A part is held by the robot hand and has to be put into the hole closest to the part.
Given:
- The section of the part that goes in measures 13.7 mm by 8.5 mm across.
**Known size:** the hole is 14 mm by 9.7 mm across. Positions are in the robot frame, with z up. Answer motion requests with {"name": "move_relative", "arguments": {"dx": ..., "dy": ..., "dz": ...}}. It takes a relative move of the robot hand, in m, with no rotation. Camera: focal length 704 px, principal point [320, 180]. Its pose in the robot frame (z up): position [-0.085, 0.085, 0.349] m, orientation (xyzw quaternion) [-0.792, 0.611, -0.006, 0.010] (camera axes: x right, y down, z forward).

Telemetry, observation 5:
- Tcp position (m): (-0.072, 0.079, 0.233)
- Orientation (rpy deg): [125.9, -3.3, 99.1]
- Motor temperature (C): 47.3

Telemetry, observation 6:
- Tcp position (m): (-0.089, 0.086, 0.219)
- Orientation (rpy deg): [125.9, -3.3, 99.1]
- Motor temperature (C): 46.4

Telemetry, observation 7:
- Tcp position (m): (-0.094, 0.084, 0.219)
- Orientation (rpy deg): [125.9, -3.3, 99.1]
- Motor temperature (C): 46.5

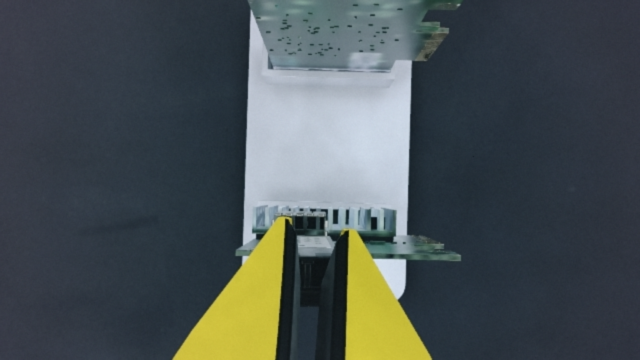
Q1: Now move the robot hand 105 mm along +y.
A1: {"name": "move_relative", "arguments": {"dx": 0.000, "dy": 0.105, "dz": 0.000}}
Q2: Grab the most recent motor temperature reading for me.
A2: 46.5 C
